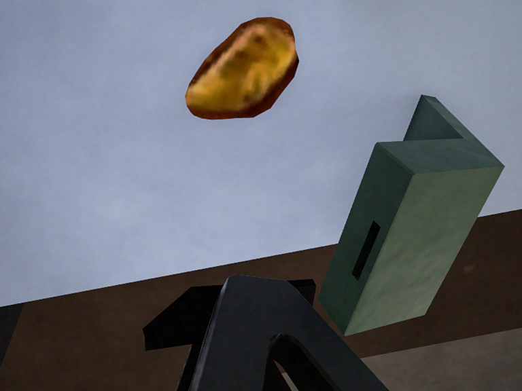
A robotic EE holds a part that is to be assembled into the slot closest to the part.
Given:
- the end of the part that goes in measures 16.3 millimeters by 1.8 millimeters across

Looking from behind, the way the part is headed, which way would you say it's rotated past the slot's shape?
Clockwise.
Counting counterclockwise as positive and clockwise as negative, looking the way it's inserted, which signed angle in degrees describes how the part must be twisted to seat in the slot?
8°
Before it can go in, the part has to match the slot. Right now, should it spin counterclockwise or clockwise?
counterclockwise
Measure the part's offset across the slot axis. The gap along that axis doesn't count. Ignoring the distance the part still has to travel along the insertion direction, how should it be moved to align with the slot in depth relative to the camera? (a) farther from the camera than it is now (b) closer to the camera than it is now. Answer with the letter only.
a
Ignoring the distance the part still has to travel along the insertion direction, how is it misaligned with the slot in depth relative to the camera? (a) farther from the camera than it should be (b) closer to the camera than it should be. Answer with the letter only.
b
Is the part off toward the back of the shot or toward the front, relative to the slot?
Toward the front
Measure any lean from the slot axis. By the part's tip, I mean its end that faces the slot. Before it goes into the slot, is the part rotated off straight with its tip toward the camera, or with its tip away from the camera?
It's rotated with its tip toward the camera.
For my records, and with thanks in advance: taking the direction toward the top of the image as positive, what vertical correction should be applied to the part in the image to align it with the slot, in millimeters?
+8.4 mm
